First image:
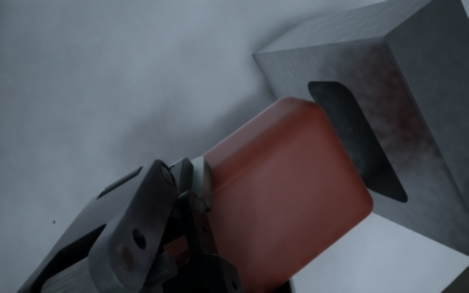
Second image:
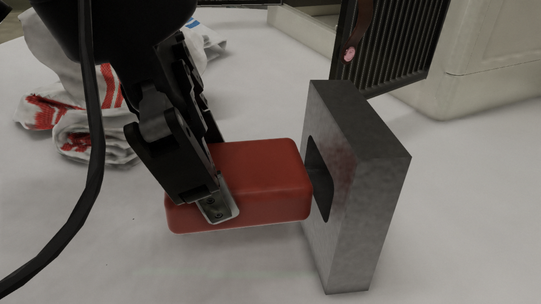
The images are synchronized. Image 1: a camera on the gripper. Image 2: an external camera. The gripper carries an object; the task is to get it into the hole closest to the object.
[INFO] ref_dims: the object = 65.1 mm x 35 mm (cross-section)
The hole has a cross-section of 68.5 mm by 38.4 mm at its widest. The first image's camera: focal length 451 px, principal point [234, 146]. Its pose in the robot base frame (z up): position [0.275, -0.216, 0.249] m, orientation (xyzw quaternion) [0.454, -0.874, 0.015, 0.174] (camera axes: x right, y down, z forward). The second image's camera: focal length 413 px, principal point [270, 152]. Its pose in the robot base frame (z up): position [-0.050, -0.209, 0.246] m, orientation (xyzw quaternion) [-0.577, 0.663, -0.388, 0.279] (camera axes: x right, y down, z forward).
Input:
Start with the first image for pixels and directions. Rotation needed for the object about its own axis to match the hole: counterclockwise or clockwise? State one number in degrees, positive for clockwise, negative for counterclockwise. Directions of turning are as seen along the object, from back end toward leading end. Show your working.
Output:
Across its leading end, its midline runs from [307, 97] to [361, 194]
Matched to the hole, that would run from [305, 97] to [362, 195]
So it's rolled about 3° clockwise
=> -3
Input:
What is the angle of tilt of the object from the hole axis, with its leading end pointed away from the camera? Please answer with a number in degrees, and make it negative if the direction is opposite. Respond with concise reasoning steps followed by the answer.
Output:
If it were straight, the object would be seen about 70° from end-on
It's seen about 72° from end-on
Its back end leans 72 - 70 = 2° away from the camera, so its leading end points toward the camera
=> -2
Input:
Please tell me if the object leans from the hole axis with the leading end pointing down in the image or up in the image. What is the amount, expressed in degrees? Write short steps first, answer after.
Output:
Leading end at [335, 148]
50 mm back along its center line: [251, 212]
If it were straight, that would be at [252, 213]
The difference has a component of 1.8 px up in the image
At about 2.22 px/mm, that's 1.8 / 2.22 = 0.8 mm
Its back end leans asin(0.8 / 50) = 1° that way, so its leading end points down in the image
=> Down, 1 deg
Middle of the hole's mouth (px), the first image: [356, 141]
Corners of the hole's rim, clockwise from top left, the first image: [302, 81], [346, 81], [413, 206], [363, 187]
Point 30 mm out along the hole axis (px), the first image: [308, 179]
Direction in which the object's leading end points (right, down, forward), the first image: [0.80, -0.59, 0.13]
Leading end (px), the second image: [302, 176]
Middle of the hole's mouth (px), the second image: [317, 176]
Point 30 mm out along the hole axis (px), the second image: [278, 178]
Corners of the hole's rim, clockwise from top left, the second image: [309, 130], [335, 185], [326, 228], [303, 170]
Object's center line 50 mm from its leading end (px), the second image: [236, 182]
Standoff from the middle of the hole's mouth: 10.1 mm
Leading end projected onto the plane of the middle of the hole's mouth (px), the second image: [315, 175]
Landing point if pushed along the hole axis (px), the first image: [351, 135]
